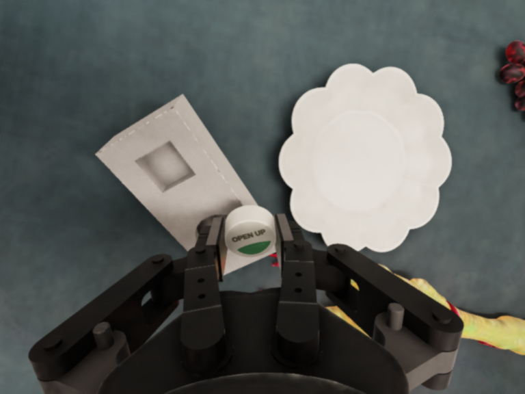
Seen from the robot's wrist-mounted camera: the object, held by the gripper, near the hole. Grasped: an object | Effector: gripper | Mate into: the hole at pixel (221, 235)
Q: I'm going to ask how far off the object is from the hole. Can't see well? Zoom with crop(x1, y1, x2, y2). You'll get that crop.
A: crop(150, 100, 320, 270)
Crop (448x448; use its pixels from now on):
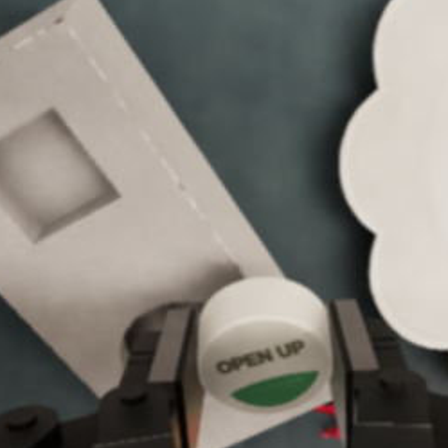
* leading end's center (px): (264, 328)
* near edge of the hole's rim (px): (188, 301)
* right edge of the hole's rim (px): (255, 357)
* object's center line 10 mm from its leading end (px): (265, 357)
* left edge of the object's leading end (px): (197, 327)
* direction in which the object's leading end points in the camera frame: [-0.06, -0.59, 0.81]
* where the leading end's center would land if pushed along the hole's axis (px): (262, 285)
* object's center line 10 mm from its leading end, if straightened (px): (265, 355)
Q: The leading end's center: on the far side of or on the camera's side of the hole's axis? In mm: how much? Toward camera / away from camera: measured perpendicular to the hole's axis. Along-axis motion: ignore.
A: camera's side, 23.9 mm
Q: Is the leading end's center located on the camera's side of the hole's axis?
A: yes
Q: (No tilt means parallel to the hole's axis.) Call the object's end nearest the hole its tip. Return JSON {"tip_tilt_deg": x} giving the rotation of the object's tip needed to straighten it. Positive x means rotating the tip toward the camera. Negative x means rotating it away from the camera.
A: {"tip_tilt_deg": -4.1}
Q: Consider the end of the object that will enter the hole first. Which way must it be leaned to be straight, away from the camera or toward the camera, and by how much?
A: Away from the camera, 4.1°
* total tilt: 4.1°
